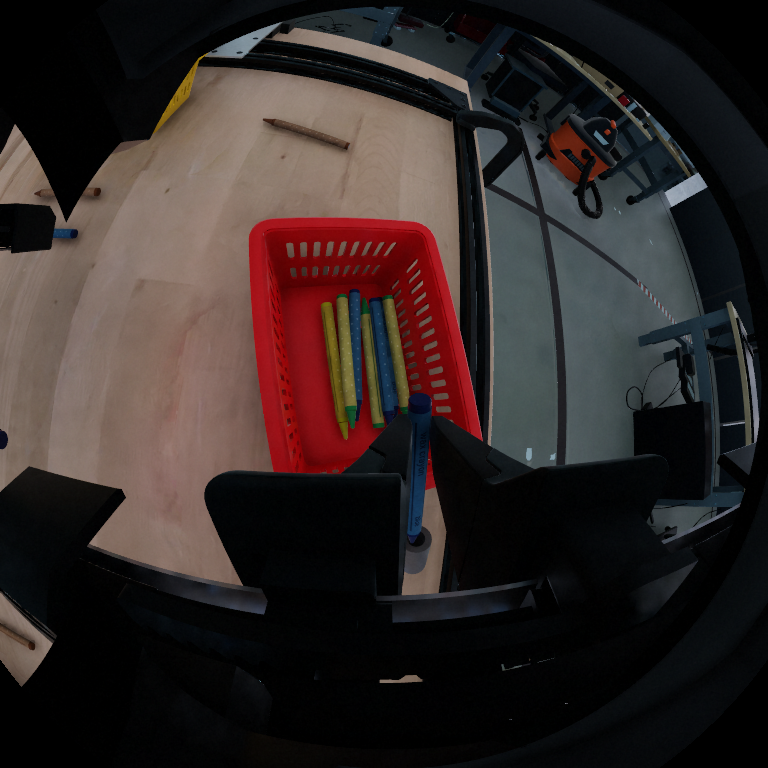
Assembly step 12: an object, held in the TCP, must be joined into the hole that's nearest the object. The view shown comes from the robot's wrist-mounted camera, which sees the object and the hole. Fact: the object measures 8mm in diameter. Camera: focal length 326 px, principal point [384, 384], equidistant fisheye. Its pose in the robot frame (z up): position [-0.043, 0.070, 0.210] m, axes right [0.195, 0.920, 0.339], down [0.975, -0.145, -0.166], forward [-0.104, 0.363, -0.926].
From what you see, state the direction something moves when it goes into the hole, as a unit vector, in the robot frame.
[0.69, 0.14, -0.71]
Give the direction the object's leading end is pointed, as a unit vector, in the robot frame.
[0.76, 0.11, -0.64]
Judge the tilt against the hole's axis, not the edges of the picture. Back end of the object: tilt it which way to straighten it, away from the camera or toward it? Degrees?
Toward the camera, 6°
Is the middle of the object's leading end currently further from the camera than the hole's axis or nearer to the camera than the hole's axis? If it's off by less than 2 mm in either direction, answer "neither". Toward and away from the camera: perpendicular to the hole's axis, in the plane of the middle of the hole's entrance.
nearer
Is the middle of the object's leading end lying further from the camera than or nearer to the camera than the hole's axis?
nearer
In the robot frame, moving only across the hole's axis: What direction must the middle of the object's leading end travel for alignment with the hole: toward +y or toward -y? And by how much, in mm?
3 mm +y
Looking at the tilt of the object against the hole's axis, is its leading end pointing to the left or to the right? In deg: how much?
1° right
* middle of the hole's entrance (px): [416, 538]
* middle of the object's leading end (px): [412, 541]
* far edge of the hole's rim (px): [417, 530]
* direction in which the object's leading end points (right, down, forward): [0.03, 0.83, 0.55]
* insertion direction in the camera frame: [0.03, 0.77, 0.64]
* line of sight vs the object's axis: 29°
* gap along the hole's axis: 2 mm
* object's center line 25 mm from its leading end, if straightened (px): [414, 521]
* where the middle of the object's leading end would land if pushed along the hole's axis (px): [411, 543]
